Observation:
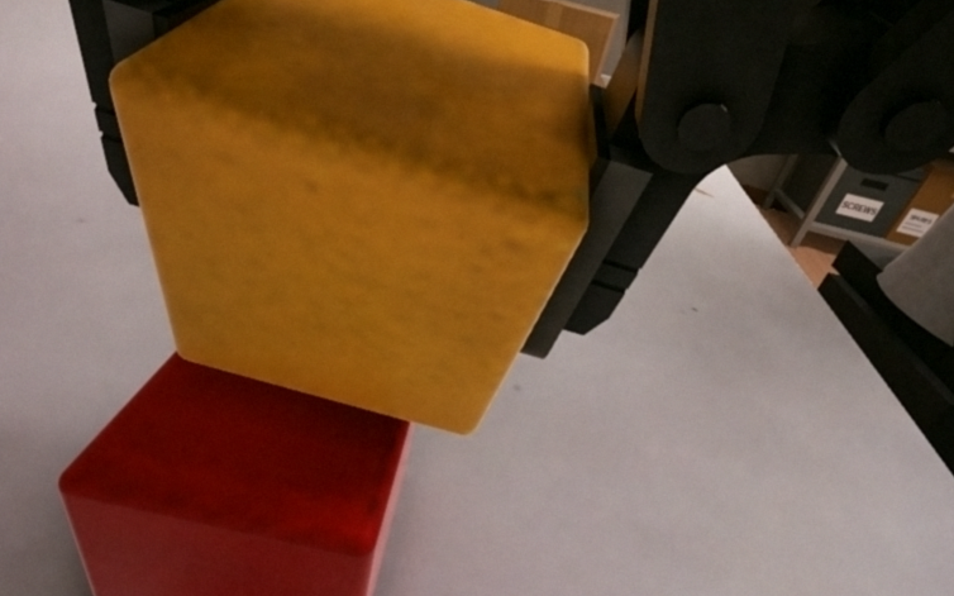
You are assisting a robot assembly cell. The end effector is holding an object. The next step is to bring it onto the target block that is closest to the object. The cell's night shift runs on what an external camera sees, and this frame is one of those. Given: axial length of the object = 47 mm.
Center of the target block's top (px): (282, 394)
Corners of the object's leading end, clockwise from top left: (298, 184), (505, 247), (471, 443), (173, 361)
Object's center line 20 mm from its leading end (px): (386, 213)
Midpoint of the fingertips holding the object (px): (376, 250)
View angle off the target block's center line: 44 degrees
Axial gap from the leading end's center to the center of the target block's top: 16.7 mm
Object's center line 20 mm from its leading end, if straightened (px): (383, 196)
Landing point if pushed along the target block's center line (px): (363, 360)
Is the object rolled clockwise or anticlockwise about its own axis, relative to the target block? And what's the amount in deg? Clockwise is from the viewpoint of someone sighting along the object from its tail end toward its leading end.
0 degrees
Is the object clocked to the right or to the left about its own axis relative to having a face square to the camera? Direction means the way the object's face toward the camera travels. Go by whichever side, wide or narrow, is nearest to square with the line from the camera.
Left
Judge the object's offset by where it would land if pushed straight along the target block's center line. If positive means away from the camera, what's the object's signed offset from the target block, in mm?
+9.4 mm
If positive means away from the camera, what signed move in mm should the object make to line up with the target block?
-9.4 mm
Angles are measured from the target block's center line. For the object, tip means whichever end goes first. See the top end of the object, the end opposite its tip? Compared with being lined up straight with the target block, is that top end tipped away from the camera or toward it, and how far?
Toward the camera, 14 degrees.
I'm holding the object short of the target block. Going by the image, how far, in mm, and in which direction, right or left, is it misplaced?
14.3 mm, right
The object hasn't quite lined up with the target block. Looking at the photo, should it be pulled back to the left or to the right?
It should be pulled back to the left.
